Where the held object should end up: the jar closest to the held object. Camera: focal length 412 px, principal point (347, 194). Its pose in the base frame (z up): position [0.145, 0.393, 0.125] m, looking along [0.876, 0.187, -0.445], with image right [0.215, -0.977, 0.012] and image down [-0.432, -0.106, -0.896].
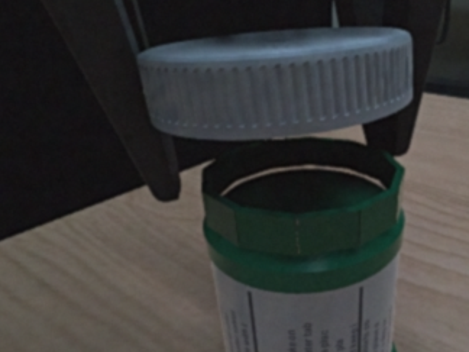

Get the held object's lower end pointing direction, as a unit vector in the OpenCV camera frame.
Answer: [0.06, 0.90, 0.43]
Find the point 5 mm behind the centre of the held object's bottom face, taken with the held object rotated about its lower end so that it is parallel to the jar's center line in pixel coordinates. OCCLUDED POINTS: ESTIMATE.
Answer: (284, 68)
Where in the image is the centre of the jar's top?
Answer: (304, 168)
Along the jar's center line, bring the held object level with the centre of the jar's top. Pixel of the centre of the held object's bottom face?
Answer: (289, 166)
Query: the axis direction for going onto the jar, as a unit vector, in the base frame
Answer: [0.00, 0.00, -1.00]
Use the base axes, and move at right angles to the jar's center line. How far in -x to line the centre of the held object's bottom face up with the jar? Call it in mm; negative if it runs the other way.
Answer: 0
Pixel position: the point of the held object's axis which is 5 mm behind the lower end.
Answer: (281, 68)
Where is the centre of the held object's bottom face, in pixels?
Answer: (285, 99)
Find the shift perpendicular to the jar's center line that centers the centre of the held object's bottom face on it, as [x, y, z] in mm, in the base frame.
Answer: [0.0, -2.8, 0.0]
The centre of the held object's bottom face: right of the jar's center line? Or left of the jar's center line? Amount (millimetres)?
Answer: left, 3 mm
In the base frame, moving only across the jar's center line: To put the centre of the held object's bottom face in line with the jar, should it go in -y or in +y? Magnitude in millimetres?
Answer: -y, 3 mm
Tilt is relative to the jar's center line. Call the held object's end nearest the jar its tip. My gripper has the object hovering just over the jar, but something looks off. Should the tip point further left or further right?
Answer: Further left.
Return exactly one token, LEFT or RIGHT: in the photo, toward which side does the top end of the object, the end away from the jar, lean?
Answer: LEFT
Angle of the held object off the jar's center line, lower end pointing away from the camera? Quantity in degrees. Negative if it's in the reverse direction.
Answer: -1
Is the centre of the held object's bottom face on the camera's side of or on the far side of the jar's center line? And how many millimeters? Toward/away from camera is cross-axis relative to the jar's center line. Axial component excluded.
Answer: far side, 1 mm
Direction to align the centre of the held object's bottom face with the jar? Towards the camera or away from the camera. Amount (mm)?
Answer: towards, 1 mm
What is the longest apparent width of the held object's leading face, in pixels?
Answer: 262 px
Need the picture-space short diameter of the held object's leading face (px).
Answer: 59 px
